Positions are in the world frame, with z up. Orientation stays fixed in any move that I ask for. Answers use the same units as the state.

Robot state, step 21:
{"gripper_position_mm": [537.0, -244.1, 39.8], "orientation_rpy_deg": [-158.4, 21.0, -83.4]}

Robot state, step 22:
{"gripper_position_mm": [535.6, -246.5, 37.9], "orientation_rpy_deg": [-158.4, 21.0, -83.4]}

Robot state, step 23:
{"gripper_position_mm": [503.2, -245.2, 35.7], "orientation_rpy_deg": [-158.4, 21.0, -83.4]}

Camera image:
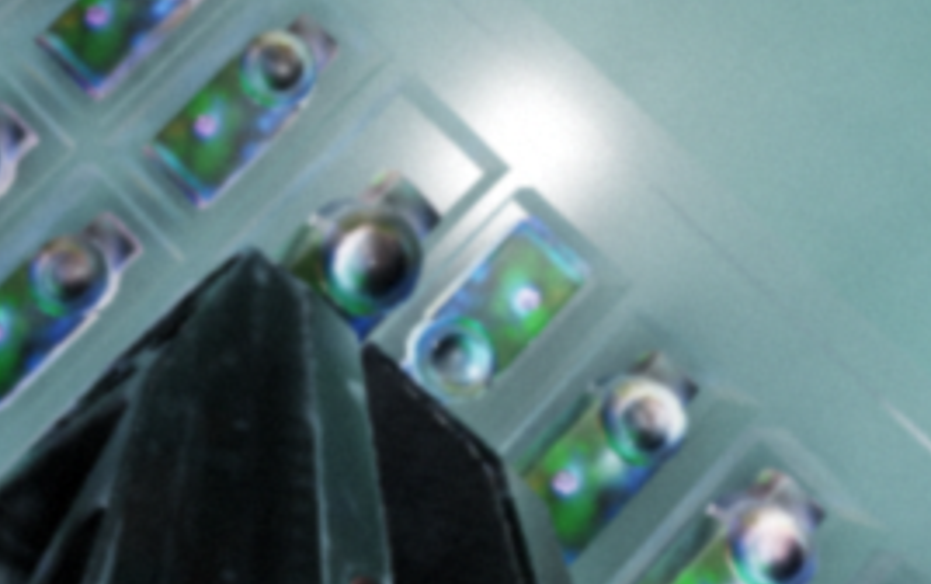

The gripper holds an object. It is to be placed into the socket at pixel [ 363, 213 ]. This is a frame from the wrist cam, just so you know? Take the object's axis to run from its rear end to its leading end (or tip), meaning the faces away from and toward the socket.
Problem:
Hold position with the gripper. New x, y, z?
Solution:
[503.2, -245.2, 35.7]

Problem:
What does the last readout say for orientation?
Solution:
[-158.4, 21.0, -83.4]
